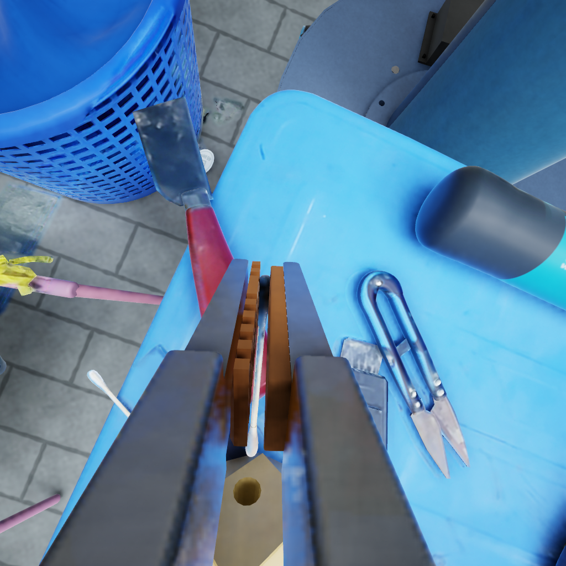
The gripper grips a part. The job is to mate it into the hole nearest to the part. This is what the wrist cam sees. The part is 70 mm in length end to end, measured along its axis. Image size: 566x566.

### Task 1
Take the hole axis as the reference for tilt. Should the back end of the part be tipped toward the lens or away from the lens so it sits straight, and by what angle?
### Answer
Away from the lens, 7.2°

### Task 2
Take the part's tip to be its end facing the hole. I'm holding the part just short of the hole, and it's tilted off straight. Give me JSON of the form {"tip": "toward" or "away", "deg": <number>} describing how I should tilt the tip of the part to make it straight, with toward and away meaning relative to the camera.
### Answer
{"tip": "toward", "deg": 7.2}

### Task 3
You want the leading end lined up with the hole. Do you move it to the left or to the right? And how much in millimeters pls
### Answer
0 mm

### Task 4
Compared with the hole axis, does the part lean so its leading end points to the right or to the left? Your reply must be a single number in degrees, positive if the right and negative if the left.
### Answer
0.4

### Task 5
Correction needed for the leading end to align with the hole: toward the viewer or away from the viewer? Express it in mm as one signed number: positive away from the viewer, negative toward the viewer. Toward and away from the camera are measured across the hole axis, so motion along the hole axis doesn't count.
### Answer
-2
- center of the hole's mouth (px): (247, 490)
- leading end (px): (251, 453)
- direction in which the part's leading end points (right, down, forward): [-0.10, 0.91, 0.41]
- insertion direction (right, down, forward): [-0.10, 0.95, 0.30]
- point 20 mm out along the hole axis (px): (250, 448)
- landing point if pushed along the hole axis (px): (248, 486)
